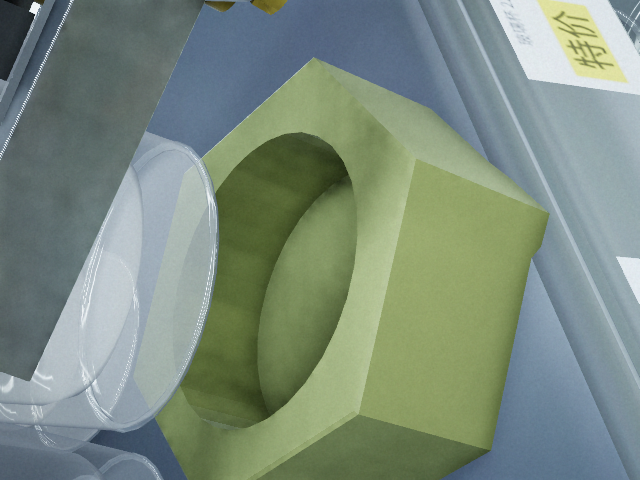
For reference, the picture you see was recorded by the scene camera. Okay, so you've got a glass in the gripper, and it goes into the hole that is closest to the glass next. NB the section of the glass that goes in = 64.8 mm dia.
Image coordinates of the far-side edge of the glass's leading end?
[97, 267]
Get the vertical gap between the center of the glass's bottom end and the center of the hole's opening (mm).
20.5 mm
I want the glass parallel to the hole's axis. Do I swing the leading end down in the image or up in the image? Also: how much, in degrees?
Down, 4°
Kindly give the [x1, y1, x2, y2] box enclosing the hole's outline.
[173, 133, 357, 430]
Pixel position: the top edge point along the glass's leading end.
[186, 145]
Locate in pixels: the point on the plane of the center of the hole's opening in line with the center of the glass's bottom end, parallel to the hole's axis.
[230, 311]
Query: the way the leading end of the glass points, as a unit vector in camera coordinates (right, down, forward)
[0.83, 0.21, 0.51]
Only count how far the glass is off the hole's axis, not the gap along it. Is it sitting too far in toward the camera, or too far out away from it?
Too far out away from it
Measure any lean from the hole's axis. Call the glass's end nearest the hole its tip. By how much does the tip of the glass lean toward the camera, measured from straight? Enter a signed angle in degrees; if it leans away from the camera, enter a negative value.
4°
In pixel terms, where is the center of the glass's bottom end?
[151, 287]
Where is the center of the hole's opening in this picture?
[258, 278]
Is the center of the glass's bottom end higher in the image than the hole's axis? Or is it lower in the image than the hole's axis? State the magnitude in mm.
Lower, 8.7 mm
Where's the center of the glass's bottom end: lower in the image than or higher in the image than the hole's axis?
Lower
